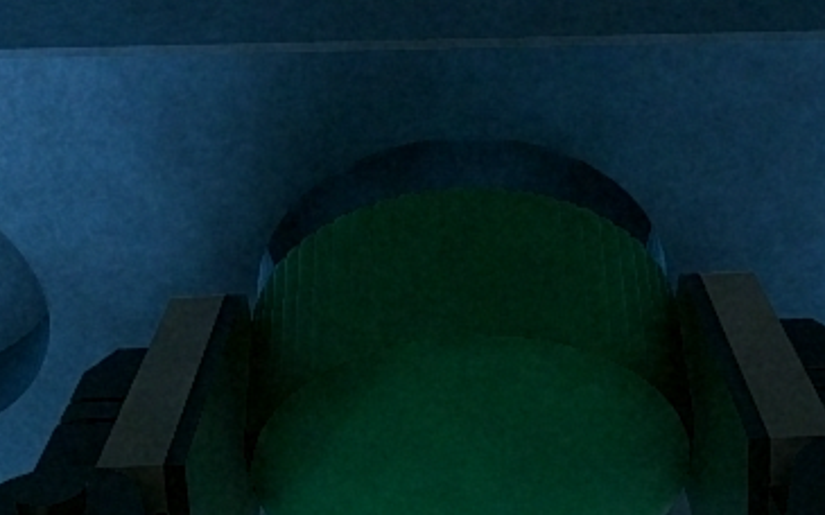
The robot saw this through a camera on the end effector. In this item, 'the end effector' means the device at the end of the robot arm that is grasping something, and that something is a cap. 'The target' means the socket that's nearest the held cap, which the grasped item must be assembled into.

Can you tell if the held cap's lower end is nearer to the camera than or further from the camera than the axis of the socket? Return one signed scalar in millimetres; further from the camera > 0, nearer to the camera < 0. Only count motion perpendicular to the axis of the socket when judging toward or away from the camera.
-4.3
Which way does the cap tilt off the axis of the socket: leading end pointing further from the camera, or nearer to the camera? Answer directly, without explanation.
nearer
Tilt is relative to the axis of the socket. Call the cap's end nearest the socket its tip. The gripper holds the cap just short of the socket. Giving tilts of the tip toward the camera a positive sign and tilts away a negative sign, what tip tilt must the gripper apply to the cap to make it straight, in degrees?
-4°
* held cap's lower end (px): (465, 334)
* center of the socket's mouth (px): (462, 293)
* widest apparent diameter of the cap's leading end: 426 px
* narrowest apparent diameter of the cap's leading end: 271 px
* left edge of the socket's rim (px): (259, 305)
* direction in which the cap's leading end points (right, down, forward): [-0.04, -0.71, 0.70]
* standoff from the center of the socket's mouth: 10.0 mm
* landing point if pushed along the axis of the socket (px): (461, 264)
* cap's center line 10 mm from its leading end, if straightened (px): (469, 412)
